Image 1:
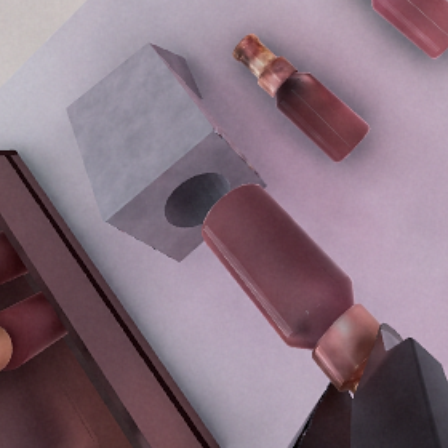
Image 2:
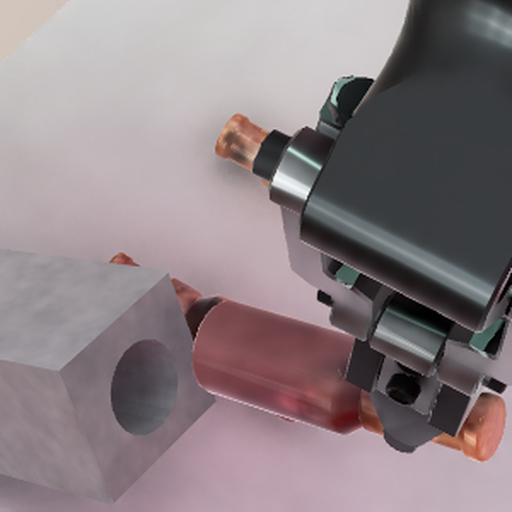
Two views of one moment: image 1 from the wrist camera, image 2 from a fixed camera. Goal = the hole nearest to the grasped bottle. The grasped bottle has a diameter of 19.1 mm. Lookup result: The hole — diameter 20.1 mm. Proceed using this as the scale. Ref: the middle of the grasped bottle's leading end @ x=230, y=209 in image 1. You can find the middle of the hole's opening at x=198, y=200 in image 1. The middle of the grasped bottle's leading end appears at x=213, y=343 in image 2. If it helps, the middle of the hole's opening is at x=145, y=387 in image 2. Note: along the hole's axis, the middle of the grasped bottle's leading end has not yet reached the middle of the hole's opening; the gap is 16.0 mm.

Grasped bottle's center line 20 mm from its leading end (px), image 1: x=283, y=270
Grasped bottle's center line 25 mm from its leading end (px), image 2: x=324, y=376
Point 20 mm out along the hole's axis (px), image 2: x=218, y=402
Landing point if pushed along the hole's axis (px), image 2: x=155, y=333
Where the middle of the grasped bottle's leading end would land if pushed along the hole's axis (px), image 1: x=204, y=169
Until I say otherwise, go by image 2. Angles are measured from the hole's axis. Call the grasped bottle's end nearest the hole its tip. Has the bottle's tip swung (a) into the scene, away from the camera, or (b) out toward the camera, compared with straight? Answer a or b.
b
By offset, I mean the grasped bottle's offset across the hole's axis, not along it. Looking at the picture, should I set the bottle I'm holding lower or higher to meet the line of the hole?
lower
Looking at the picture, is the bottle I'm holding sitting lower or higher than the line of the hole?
higher
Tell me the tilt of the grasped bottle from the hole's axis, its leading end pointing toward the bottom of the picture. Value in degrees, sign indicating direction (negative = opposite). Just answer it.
-6.0
